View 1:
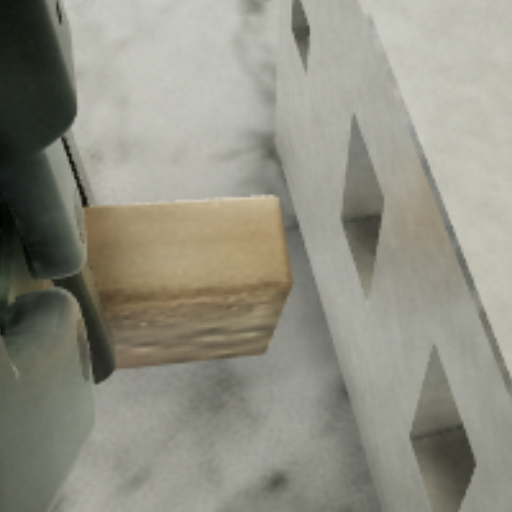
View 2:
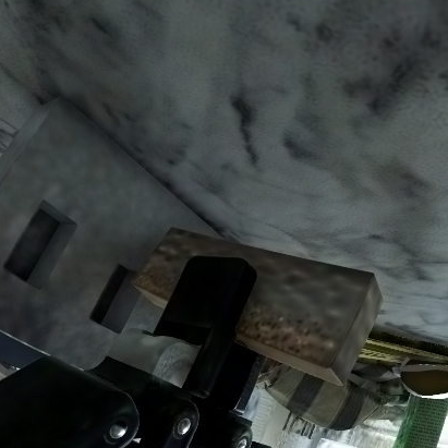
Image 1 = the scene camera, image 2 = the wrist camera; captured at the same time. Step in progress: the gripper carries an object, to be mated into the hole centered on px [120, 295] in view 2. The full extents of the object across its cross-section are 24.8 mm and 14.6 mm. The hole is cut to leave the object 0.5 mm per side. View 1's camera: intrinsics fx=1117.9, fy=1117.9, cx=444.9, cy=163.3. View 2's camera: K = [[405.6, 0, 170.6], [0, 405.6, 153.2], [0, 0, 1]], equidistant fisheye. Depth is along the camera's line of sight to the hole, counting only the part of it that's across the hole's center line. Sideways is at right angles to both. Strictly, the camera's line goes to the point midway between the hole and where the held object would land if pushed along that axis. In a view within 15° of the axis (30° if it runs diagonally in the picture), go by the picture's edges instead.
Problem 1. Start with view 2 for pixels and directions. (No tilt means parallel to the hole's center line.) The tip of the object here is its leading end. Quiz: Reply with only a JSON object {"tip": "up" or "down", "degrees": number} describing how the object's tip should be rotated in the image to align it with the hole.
{"tip": "down", "degrees": 7}
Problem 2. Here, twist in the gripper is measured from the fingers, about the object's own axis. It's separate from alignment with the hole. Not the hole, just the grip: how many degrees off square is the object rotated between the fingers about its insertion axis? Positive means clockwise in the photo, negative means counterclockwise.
4°
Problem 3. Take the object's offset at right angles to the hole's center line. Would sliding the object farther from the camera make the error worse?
Yes
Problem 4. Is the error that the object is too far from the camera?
Yes
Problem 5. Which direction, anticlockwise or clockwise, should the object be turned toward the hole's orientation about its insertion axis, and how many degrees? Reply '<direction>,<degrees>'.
anticlockwise,8
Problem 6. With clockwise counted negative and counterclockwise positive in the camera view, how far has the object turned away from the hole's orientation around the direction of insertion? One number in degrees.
-8°
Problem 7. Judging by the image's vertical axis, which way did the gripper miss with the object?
Up
